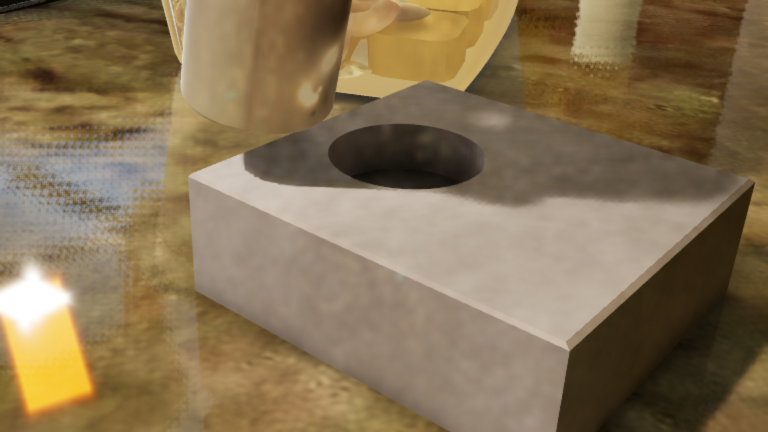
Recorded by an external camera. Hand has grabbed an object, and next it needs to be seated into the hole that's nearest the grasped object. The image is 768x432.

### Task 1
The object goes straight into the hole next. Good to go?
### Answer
Not yet. Tilt the object's back end 8 deg left and 9 deg to the far side, pivoting on its leading end. Move the object 28.0 mm right and 2.1 mm to the far side. Then guide it straight in.
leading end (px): x=257, y=95
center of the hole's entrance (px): x=407, y=154
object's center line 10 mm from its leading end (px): x=263, y=45
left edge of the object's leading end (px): x=180, y=84
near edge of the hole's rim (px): x=412, y=189
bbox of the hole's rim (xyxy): [327, 123, 485, 189]
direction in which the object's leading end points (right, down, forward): [-0.19, 0.79, 0.58]
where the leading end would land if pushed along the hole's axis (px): x=259, y=155
